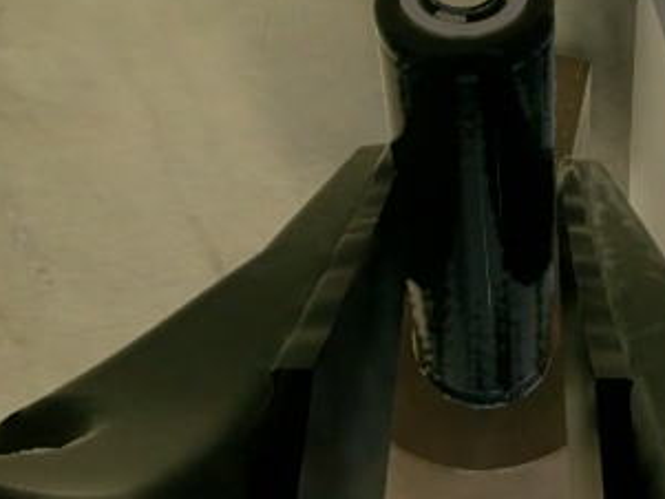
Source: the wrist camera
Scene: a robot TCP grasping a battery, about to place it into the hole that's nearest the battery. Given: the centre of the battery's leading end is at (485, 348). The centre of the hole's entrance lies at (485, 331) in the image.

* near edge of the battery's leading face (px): (490, 411)
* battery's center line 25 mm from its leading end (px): (479, 235)
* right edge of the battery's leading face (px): (552, 342)
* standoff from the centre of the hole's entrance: 10 mm
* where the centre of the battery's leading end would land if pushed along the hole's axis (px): (488, 387)
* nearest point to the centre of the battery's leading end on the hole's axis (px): (482, 291)
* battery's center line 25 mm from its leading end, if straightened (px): (476, 239)
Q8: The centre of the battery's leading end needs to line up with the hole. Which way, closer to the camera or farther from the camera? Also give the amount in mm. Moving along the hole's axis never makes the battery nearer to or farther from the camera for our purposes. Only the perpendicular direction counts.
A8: 9 mm farther
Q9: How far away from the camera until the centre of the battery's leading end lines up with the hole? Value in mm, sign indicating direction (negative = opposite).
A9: +9
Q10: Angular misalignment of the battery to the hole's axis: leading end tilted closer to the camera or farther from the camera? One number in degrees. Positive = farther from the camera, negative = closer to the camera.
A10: -1
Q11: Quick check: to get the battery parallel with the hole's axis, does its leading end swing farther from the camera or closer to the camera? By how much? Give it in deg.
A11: 1° farther
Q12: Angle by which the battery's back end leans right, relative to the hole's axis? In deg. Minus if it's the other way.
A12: +1
